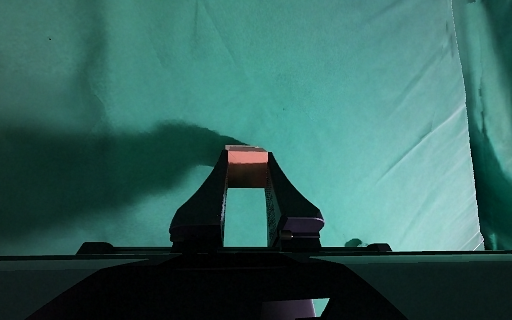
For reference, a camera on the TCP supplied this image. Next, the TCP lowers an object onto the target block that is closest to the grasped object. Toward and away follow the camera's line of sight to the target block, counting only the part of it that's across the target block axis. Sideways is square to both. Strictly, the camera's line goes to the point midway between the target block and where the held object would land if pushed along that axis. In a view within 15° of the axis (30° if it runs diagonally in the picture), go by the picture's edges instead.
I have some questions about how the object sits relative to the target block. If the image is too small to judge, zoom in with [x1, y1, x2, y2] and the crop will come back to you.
[200, 120, 300, 220]
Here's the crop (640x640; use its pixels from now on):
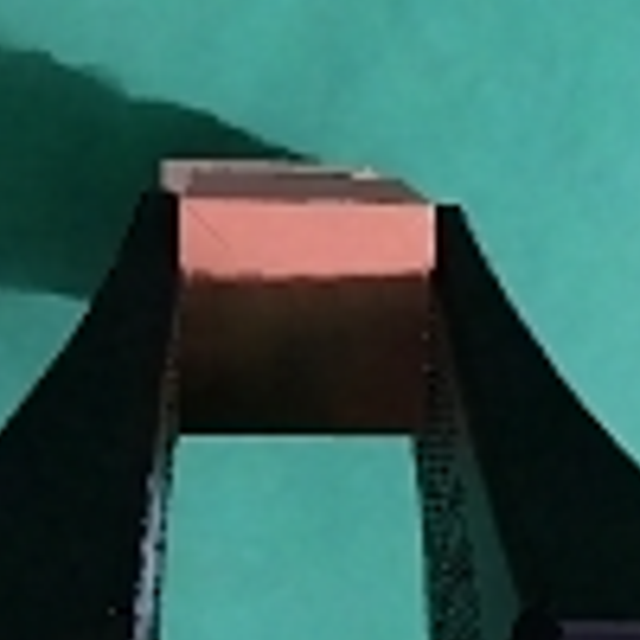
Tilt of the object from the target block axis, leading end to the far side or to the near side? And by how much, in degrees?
10° to the far side
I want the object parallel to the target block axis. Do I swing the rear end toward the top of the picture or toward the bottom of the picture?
Up
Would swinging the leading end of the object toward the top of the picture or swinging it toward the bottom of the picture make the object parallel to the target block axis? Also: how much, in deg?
9° down
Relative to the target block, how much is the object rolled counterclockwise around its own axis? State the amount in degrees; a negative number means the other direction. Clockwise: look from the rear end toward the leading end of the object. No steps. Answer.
1
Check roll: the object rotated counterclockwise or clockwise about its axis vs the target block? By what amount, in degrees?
1° counterclockwise
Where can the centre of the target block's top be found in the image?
[287, 267]
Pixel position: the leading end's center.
[295, 271]
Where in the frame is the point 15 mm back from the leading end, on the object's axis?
[300, 294]
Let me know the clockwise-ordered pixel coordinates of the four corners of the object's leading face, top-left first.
[193, 170], [401, 176], [392, 367], [191, 365]
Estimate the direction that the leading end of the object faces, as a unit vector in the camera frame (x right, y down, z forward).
[-0.10, -0.19, 0.98]
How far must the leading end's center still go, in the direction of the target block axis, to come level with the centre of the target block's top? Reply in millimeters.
Can't tell exactly at this size: probably 0 to 7 mm. A closer look would help.
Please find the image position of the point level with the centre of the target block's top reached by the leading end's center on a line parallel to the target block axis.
[288, 267]
